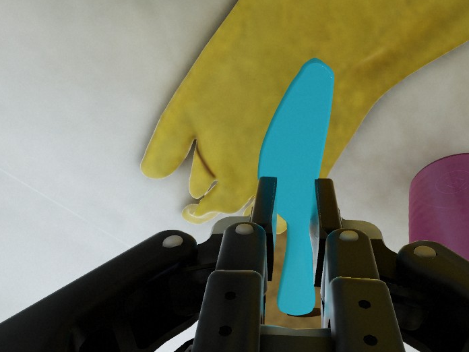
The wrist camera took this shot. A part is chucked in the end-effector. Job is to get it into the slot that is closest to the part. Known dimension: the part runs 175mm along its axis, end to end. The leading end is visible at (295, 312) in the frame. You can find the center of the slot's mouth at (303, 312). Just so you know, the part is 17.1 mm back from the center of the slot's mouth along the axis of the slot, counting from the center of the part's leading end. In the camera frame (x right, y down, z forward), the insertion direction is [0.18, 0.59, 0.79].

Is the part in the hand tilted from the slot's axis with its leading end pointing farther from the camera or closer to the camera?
farther
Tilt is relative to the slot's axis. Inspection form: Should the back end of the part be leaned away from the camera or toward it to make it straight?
The back end should be leaned 2° away from the camera.
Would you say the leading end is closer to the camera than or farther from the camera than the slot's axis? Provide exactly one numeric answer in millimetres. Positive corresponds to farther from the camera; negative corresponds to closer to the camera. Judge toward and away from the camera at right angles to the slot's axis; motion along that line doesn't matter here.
-5.4
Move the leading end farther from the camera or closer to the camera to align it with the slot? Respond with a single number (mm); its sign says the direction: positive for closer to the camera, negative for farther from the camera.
-5.4
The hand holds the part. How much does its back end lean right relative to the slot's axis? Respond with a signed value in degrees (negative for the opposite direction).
8
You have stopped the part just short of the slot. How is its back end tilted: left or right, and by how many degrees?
Right, 8°
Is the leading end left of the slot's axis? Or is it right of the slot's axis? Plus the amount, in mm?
5.5 mm left
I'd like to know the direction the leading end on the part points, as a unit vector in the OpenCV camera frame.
[0.04, 0.59, 0.81]
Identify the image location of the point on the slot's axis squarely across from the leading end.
(301, 302)
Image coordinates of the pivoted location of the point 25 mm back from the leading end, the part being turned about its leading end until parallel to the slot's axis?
(289, 295)
